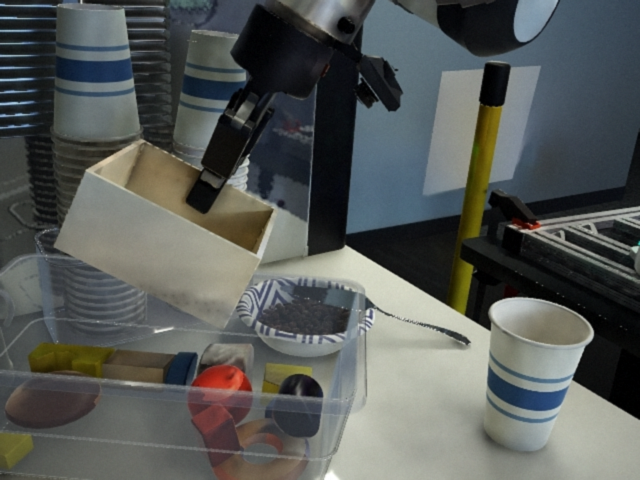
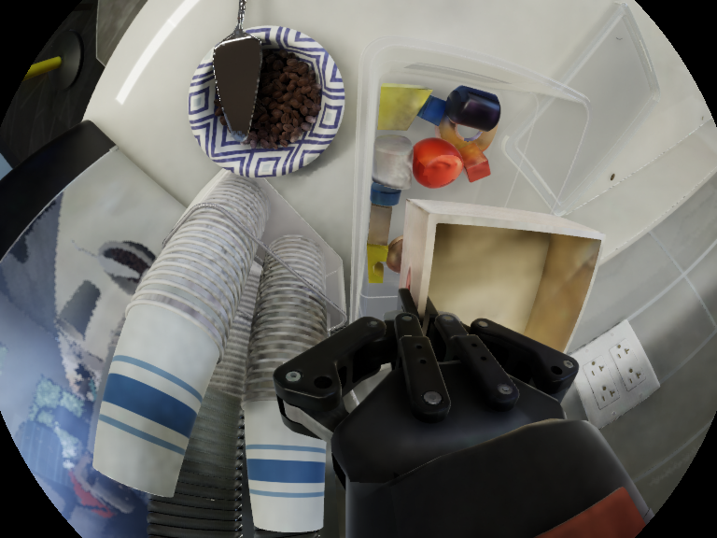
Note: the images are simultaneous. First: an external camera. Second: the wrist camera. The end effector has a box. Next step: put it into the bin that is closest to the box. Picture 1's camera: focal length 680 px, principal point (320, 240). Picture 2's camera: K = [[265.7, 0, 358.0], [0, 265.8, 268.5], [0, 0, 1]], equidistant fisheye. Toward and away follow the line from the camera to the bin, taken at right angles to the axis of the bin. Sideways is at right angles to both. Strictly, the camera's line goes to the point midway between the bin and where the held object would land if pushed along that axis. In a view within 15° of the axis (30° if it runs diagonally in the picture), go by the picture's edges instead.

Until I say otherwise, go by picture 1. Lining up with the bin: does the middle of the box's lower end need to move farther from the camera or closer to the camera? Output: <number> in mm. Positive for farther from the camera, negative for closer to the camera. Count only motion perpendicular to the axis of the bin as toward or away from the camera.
-2.7
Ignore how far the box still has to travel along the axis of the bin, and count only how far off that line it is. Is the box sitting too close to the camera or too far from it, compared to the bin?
Too far
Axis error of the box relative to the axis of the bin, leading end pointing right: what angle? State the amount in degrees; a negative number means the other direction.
-24.3
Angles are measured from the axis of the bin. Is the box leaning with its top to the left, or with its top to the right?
Top to the right
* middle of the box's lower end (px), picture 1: (163, 258)
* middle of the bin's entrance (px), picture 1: (163, 315)
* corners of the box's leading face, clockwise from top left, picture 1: (52, 246), (114, 199), (248, 267), (223, 330)
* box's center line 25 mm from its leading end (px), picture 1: (175, 231)
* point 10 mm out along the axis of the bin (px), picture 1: (163, 304)
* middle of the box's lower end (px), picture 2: (477, 286)
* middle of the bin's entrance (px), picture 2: (460, 245)
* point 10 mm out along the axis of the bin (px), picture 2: (464, 253)
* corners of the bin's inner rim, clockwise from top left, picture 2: (375, 45), (591, 108), (482, 327), (355, 338)
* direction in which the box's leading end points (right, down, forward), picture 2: [-0.01, -0.37, 0.93]
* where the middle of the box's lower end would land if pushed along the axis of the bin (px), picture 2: (458, 245)
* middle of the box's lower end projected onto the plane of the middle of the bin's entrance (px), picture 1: (164, 314)
